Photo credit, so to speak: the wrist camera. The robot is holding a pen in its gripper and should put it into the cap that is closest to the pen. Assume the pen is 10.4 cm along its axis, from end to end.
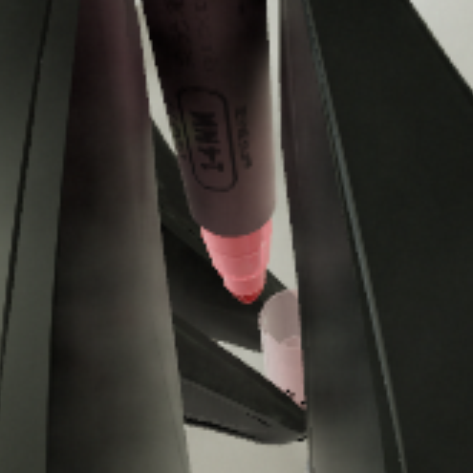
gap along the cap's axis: 18.5 mm
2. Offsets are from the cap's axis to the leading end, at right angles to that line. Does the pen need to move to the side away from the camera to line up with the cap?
Yes
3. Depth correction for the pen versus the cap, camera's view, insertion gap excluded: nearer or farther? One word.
farther
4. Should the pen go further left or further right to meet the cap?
right
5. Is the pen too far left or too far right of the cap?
left
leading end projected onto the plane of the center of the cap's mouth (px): [254, 347]
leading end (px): [246, 298]
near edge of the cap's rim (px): [298, 346]
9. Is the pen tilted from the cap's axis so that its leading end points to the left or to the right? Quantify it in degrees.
0 deg
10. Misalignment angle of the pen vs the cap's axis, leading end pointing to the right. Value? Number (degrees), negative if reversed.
0
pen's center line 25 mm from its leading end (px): [233, 208]
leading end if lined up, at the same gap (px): [292, 267]
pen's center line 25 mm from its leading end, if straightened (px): [232, 208]
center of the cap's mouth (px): [294, 318]
